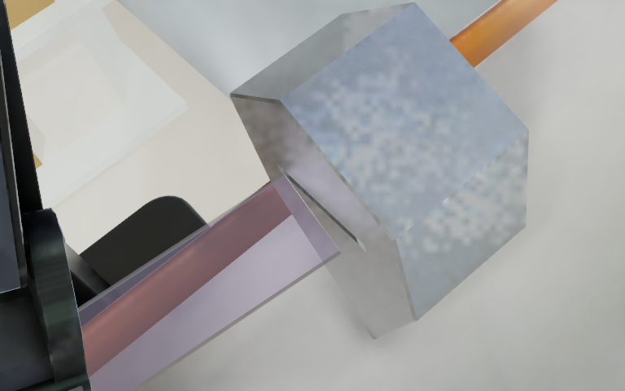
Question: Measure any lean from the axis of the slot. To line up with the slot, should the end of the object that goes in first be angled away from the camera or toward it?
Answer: away
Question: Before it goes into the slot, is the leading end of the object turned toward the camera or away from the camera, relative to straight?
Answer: toward
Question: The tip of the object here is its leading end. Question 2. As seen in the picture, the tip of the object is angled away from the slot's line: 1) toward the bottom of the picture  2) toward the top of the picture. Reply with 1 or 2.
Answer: 1
